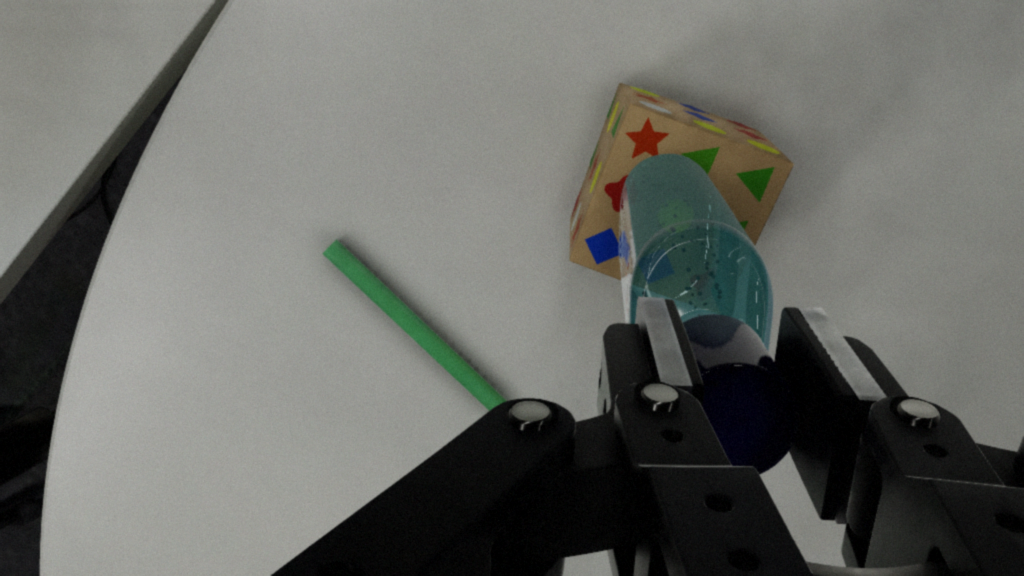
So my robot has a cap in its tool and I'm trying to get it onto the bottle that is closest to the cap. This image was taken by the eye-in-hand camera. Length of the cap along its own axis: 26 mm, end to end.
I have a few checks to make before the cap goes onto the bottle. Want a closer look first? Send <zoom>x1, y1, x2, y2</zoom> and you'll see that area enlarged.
<zoom>610, 230, 830, 450</zoom>
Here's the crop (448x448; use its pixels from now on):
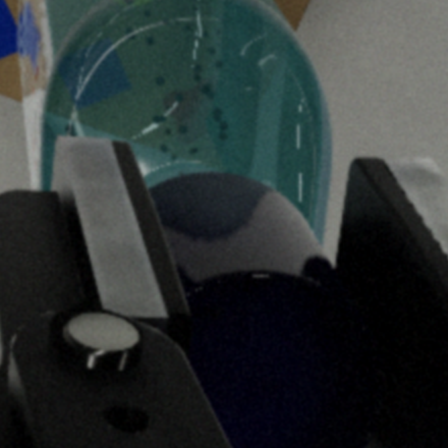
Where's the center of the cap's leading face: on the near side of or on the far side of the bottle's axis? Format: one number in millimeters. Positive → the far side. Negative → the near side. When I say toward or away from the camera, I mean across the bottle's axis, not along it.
0.1
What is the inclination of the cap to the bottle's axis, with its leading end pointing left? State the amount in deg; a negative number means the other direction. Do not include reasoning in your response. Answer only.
1
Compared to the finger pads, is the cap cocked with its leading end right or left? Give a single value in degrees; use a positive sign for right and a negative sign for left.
2
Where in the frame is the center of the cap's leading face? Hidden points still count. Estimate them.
[205, 275]
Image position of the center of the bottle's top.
[194, 236]
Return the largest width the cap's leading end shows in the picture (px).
228 px
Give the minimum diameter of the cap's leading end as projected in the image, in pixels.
204 px
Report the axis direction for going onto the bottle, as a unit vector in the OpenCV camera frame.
[0.09, -0.35, 0.93]
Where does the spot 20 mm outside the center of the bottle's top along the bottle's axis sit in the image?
[221, 323]
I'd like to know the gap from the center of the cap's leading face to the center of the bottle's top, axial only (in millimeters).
9.2 mm
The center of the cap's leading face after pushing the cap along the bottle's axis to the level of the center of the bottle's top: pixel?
[194, 237]
